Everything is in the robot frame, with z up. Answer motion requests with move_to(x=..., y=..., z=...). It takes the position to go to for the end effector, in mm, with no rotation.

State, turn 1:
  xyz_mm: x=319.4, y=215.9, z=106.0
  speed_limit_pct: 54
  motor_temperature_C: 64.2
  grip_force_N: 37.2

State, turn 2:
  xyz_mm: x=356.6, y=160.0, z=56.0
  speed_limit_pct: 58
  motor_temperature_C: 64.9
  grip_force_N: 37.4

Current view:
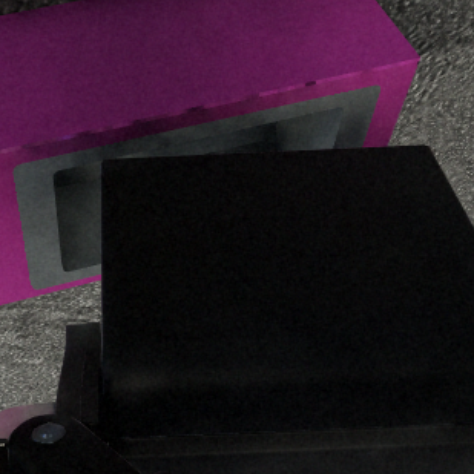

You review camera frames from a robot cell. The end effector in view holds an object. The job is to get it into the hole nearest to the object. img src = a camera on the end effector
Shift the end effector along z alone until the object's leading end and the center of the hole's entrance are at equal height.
move_to(x=356.6, y=160.0, z=37.0)
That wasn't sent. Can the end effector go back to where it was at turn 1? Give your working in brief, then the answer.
Now at x=356.6, y=160.0, z=56.0
Move by x=-37.2, y=55.9, z=50.0
x: 356.6 - 37.2 = 319.4
y: 160.0 + 55.9 = 215.9
z: 56.0 + 50.0 = 106.0
=> move_to(x=319.4, y=215.9, z=106.0)
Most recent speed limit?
58%
